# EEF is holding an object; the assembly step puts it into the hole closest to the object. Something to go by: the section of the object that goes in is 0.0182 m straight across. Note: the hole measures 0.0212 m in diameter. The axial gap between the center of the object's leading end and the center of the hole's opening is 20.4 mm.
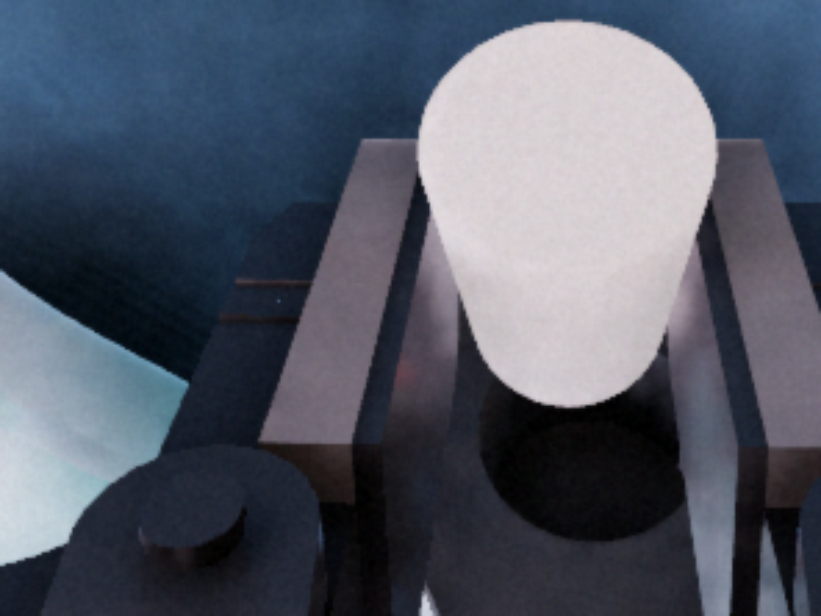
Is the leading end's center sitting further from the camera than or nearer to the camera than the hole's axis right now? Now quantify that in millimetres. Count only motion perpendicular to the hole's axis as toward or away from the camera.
Nearer, 2 mm
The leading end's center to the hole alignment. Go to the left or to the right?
Right
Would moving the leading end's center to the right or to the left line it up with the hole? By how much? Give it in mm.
Right, 2 mm
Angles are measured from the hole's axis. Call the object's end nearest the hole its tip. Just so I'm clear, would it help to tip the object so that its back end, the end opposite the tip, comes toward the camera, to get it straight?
No
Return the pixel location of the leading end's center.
(568, 314)
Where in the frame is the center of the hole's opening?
(591, 429)
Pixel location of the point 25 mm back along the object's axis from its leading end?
(566, 154)
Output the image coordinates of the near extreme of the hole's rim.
(592, 542)
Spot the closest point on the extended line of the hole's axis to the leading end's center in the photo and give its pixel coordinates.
(592, 297)
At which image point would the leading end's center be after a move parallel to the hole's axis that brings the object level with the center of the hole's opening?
(569, 446)
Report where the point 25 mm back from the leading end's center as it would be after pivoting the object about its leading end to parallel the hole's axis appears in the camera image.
(565, 101)
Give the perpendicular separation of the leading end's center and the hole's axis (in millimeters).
3 mm
